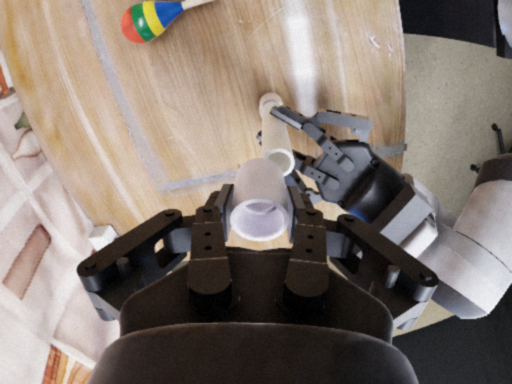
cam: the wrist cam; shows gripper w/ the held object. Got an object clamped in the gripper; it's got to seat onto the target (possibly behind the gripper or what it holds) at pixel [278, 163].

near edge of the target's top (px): [277, 148]
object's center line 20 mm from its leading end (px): [259, 196]
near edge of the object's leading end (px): [258, 157]
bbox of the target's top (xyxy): [261, 149, 294, 177]
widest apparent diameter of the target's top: 33 px
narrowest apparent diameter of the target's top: 28 px
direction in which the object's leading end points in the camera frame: [0.02, -0.60, 0.80]
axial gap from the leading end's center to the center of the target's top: 26 mm
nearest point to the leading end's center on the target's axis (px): [279, 181]
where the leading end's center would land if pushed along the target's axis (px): [260, 160]
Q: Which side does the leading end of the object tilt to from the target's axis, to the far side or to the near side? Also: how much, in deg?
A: 1 degree to the near side
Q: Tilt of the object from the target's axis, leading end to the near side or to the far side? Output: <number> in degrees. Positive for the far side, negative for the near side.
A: -1
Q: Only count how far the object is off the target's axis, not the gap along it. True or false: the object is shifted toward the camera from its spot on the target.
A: True
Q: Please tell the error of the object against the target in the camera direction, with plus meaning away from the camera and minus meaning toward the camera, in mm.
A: -3 mm
